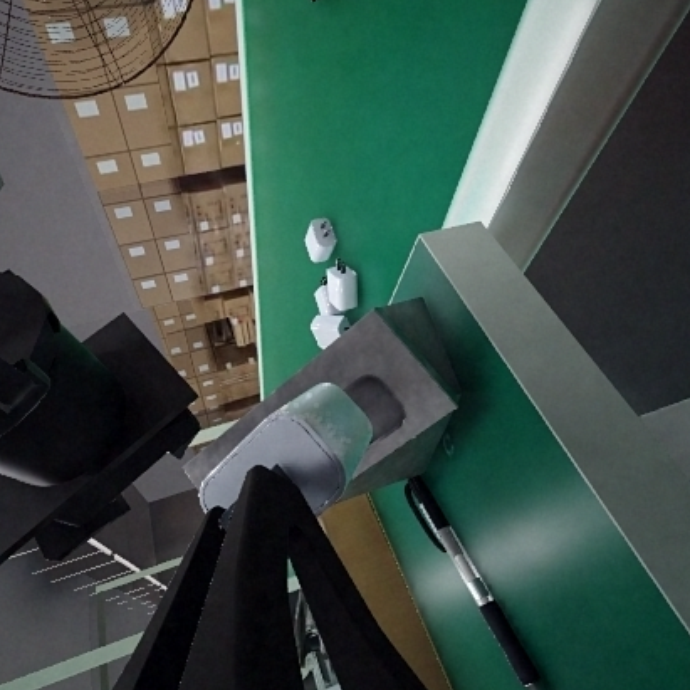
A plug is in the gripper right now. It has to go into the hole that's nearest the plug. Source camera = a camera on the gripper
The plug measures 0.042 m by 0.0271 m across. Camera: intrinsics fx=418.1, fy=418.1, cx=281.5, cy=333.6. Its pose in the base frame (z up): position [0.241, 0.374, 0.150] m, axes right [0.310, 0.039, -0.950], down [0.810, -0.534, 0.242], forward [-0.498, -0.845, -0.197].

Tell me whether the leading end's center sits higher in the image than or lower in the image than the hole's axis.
higher
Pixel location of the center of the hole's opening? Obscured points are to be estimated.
(356, 418)
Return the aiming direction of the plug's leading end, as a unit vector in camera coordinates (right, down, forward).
[0.36, -0.07, 0.93]
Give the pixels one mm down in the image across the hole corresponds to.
1.9
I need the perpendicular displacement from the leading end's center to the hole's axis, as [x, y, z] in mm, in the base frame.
[10.9, -6.9, 1.0]
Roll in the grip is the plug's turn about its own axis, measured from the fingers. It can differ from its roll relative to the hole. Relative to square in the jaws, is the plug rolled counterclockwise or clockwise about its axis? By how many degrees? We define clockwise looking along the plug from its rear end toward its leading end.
counterclockwise, 6°
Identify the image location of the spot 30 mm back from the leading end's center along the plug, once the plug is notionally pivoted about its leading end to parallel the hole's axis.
(285, 471)
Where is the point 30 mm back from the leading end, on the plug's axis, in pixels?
(284, 470)
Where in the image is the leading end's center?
(313, 439)
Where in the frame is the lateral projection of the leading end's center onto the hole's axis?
(319, 475)
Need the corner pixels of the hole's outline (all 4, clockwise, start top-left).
(304, 419), (371, 367), (413, 418), (342, 468)
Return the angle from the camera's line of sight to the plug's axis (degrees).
24°
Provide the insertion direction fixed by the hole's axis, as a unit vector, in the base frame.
[-0.42, -0.74, -0.53]
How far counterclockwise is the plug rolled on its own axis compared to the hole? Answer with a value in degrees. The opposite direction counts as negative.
5
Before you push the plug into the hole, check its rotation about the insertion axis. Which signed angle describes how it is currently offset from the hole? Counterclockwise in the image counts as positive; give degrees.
+5°
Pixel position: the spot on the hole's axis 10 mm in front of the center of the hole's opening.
(353, 423)
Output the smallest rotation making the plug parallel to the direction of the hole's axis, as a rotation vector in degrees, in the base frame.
[0, 1, -1]
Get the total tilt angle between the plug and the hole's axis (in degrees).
1°
